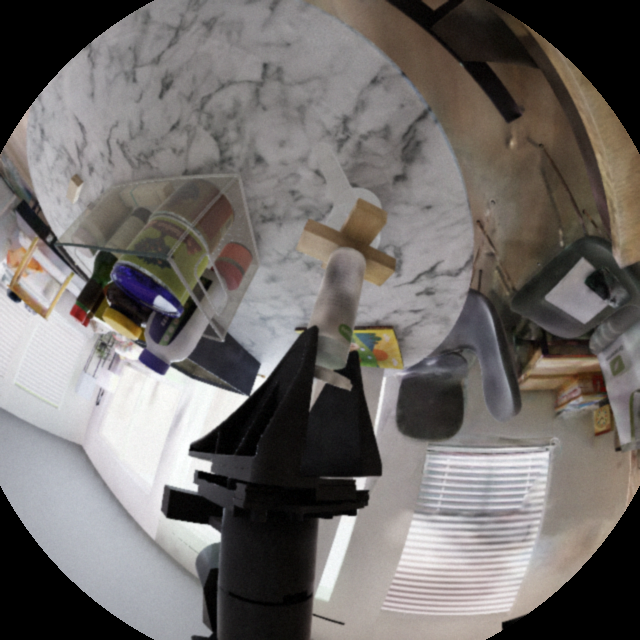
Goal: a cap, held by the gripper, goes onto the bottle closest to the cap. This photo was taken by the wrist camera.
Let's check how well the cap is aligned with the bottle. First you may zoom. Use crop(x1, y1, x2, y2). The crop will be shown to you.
crop(280, 290, 400, 410)
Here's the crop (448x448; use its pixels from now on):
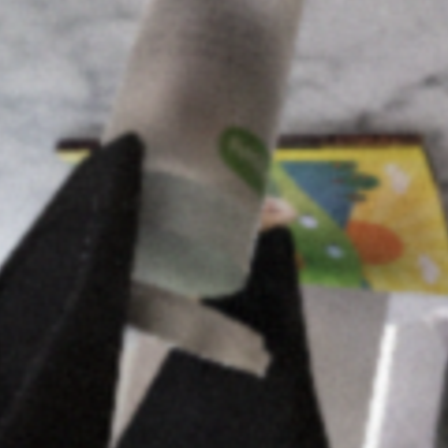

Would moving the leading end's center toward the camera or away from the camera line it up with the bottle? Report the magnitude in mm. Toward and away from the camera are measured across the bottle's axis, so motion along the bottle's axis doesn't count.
toward, 1.7 mm

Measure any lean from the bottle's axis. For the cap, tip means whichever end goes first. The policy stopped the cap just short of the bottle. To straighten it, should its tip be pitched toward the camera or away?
Its tip should be pitched away from the camera.

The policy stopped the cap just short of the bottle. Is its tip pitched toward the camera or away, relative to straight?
Its tip is pitched toward the camera.

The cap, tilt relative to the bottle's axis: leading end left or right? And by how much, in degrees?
right, 6°

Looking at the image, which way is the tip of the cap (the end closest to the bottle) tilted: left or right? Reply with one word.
right

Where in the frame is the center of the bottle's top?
(158, 263)

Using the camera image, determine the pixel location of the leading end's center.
(170, 301)

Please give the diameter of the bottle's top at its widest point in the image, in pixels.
179 px

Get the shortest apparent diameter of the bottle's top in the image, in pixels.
61 px

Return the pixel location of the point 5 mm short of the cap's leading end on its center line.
(159, 331)

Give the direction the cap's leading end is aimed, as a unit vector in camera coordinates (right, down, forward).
[0.35, -0.89, 0.29]

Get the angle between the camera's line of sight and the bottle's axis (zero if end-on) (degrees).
70°

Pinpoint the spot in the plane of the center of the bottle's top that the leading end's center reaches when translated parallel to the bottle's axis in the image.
(178, 272)

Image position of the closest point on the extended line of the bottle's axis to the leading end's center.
(150, 293)

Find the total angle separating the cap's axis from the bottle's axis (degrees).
13°
